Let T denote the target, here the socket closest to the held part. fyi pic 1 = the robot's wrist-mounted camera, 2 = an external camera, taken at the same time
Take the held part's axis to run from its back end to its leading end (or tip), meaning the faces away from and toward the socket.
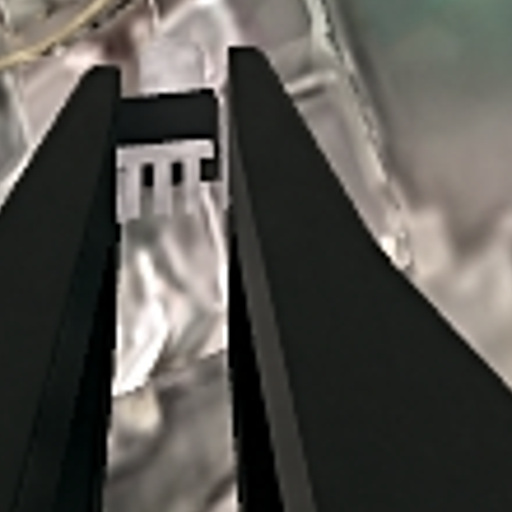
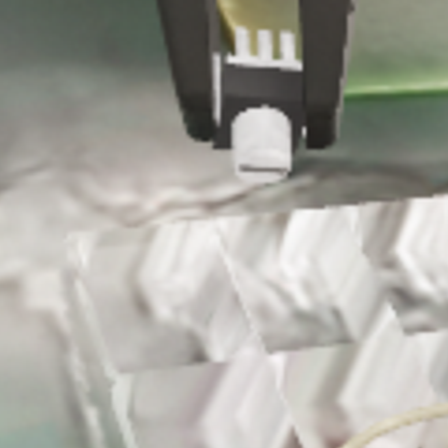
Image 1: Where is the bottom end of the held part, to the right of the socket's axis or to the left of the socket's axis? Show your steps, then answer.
Leading end at [184, 158], socket at [292, 179]
Gap along the axis ≈ 25.3 mm
Pushed straight in, it lands at [238, 190]
Its miss has a component of 54.7 px to the left
Scale that way ≈ 8.63 px/mm
Offset = 54.7 / 8.63 = 6.3 mm
Final answer: Left
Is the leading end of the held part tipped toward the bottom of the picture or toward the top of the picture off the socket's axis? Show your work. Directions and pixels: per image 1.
Leading end at [184, 158]
10 mm back along its center line: [160, 116]
If it were straight, that would be at [156, 142]
The difference has a component of 26.4 px toward the top of the picture
At about 12.03 px/mm, that's 26.4 / 12.03 = 2.2 mm
Its back end leans asin(2.2 / 10) = 13° that way, so its leading end points toward the bottom of the picture
Final answer: Down
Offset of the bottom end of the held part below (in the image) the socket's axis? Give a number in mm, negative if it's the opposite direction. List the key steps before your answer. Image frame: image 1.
Leading end at [184, 158], socket at [292, 179]
Gap along the axis ≈ 25.3 mm
Pushed straight in, it lands at [238, 190]
Its miss has a component of 9.3 px toward the bottom of the picture
Scale that way ≈ 9.7 px/mm
Offset = 9.3 / 9.7 = 1.0 mm
Final answer: 1.0
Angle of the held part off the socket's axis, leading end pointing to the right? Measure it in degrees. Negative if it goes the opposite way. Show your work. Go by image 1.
Leading end at [184, 158]
10 mm back along its center line: [160, 116]
If it were straight, that would be at [156, 142]
The difference has a component of 2.6 px to the right
At about 10.76 px/mm, that's 2.6 / 10.76 = 0.2 mm
Its back end leans asin(0.2 / 10) = 1° that way, so its leading end points to the left
Final answer: -1
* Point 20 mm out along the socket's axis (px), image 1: [259, 153]
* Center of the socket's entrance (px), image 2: [162, 294]
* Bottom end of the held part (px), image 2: [253, 136]
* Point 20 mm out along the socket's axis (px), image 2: [190, 169]
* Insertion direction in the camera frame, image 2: [-0.24, 0.80, 0.55]
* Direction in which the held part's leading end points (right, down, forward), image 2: [-0.22, 0.66, 0.72]
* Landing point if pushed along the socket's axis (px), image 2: [213, 295]
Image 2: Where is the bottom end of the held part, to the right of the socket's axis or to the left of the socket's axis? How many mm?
6.1 mm right
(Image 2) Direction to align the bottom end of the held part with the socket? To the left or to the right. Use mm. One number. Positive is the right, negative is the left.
-6.1
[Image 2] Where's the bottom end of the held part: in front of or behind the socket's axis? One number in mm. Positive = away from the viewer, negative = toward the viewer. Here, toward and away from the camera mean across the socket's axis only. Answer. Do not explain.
1.8
